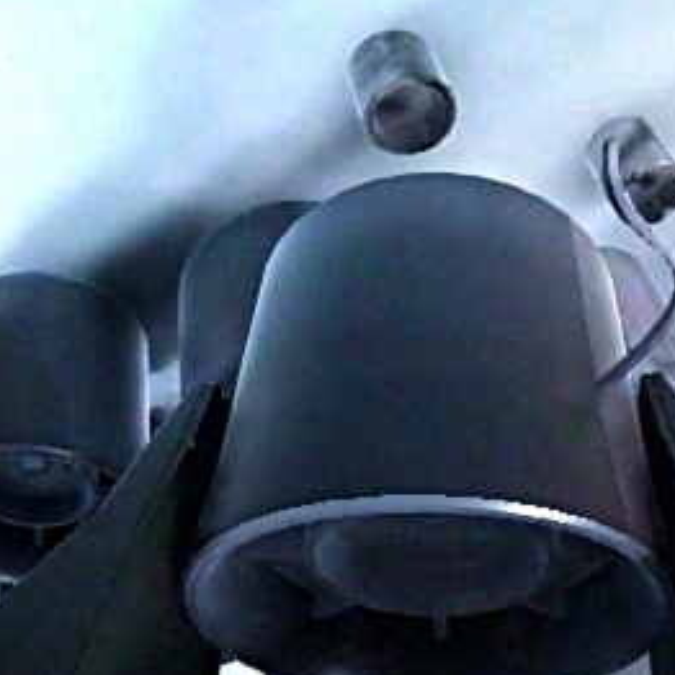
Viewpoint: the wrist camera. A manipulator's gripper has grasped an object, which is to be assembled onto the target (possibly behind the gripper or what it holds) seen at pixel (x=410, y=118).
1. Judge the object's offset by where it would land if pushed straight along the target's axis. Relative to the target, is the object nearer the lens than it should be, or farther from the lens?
Farther

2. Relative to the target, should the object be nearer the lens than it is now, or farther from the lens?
Nearer

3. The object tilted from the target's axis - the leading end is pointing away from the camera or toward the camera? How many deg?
away, 4 deg

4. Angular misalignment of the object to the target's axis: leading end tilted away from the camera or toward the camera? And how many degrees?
away, 4 deg

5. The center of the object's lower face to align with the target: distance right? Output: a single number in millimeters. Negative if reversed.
6.2

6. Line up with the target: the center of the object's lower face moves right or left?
right
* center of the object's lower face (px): (437, 313)
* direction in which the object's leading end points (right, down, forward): [0.01, -0.74, 0.67]
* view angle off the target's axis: 35 deg
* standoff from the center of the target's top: 44.6 mm
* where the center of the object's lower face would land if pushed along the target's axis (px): (384, 144)
